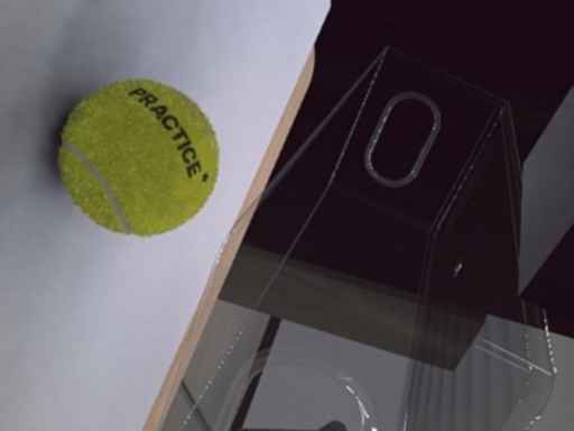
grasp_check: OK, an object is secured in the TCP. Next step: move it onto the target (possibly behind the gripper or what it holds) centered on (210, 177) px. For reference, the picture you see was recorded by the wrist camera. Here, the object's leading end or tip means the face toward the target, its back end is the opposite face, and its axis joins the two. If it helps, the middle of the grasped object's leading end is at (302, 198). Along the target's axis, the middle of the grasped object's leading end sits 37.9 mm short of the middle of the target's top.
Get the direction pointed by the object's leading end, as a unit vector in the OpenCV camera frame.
[-0.90, -0.42, 0.10]
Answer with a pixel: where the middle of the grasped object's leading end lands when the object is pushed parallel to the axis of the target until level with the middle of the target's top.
(219, 176)
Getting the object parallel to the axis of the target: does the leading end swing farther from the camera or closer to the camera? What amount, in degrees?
6° farther
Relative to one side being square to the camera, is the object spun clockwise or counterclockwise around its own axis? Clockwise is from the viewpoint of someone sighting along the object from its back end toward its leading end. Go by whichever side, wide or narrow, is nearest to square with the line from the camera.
Counterclockwise
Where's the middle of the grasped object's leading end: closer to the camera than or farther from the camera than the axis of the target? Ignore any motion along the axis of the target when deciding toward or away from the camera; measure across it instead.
Farther
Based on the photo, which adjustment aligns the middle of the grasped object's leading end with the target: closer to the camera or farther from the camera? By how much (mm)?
11.3 mm closer
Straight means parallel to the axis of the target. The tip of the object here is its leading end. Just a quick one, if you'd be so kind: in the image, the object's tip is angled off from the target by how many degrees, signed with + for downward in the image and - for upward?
-10°
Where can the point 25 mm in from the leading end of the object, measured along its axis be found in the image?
(356, 223)
